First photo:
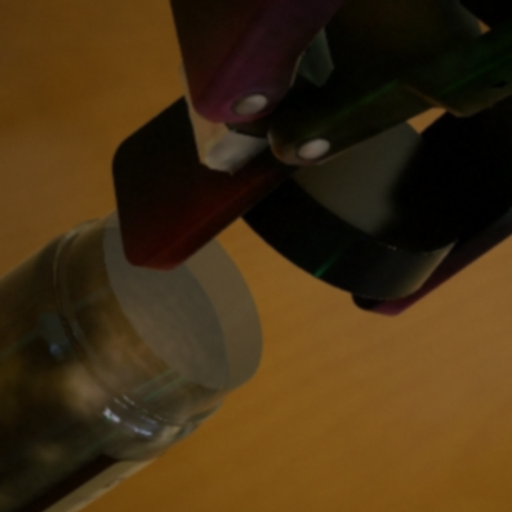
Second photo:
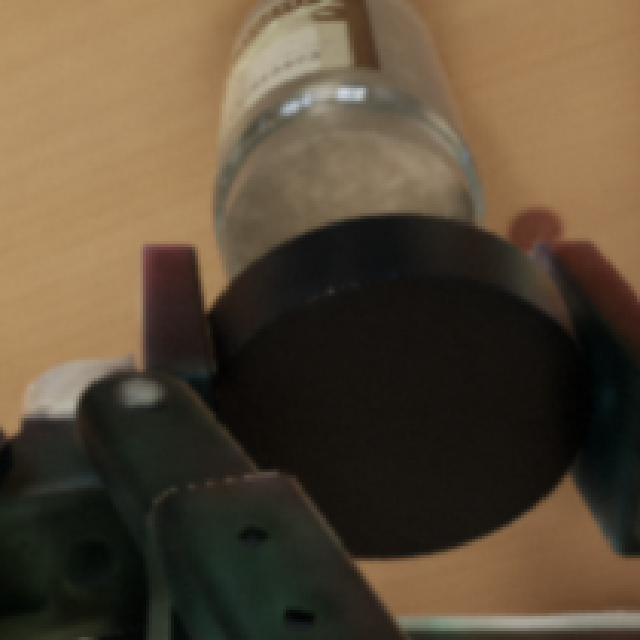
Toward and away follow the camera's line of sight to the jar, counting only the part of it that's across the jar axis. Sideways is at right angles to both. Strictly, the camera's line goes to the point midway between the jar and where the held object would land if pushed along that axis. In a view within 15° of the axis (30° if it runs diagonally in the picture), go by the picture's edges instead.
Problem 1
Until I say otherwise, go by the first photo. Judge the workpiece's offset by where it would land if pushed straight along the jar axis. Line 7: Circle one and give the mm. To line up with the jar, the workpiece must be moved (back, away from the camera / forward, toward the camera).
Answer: Back, away from the camera, 1.9 mm
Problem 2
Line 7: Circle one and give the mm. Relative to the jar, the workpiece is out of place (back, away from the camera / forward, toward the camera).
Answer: Forward, toward the camera, 1.9 mm
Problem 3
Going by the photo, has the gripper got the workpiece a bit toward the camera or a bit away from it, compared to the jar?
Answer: A bit toward the camera, 1.9 mm.
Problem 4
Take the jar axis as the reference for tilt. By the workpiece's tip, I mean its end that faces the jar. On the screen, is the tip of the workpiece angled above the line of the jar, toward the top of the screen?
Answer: No
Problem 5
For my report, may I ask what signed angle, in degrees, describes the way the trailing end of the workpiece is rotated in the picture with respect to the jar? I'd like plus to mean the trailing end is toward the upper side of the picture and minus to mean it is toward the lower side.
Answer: +14°
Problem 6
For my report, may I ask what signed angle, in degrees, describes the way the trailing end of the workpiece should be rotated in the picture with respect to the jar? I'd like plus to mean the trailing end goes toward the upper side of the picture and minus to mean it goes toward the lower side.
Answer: -14°
